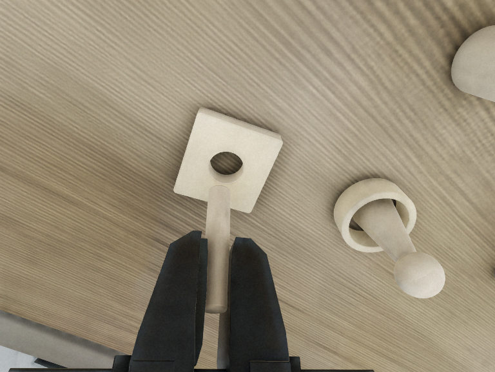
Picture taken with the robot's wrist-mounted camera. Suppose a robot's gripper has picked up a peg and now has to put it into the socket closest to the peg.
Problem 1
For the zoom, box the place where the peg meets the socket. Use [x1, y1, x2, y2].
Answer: [120, 100, 310, 290]
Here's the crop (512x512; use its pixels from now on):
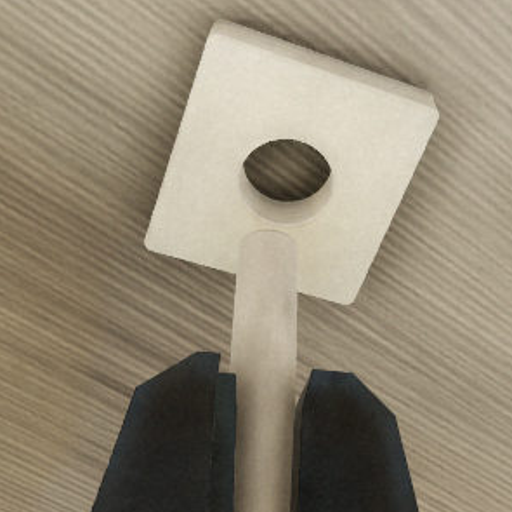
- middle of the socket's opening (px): [286, 184]
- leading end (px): [268, 244]
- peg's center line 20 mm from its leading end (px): [263, 363]
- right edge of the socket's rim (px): [333, 187]
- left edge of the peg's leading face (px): [239, 243]
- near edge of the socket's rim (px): [289, 140]
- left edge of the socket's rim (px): [238, 180]
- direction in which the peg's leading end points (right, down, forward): [-0.02, -0.80, 0.60]
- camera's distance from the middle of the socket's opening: 15.1 cm
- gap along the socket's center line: 30 mm
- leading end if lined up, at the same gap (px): [281, 268]
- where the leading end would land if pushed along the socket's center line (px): [275, 162]

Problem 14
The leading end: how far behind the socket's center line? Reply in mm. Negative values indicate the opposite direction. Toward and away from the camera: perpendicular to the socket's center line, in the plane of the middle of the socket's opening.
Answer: -4

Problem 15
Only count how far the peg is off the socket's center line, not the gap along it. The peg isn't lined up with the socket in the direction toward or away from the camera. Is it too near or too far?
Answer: Too near

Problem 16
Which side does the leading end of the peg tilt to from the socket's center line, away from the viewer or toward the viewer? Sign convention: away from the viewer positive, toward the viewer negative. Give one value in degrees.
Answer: -23.7

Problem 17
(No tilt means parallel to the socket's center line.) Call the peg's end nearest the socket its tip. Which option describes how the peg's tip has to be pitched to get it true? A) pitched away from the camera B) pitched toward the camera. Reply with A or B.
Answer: A
